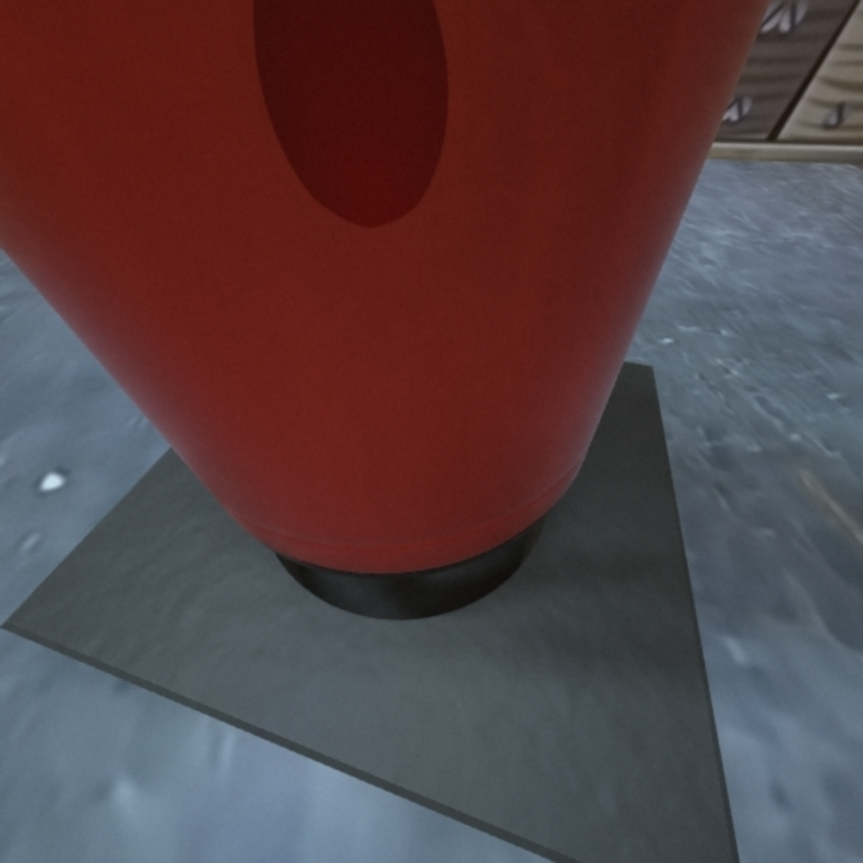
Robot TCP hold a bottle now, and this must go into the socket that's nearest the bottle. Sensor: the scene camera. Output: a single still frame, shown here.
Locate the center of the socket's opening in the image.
(407, 463)
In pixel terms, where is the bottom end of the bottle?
(402, 409)
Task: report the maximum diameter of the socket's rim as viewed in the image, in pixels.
289
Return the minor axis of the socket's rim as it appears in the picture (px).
247
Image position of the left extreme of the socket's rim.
(263, 477)
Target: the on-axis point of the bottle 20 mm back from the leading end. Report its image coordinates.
(388, 309)
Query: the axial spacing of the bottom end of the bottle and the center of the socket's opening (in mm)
20
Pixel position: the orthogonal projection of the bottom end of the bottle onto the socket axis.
(402, 405)
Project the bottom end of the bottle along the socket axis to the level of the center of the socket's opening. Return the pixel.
(407, 466)
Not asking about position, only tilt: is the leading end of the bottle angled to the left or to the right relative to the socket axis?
Right
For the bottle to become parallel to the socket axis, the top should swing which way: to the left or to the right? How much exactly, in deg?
2 degrees right
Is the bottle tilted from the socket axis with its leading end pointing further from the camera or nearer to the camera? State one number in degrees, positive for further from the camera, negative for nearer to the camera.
-7
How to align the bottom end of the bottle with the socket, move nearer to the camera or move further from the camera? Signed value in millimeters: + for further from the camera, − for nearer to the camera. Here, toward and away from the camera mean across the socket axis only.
+1
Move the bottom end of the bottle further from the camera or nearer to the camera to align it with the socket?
Further
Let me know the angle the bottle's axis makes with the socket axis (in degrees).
7
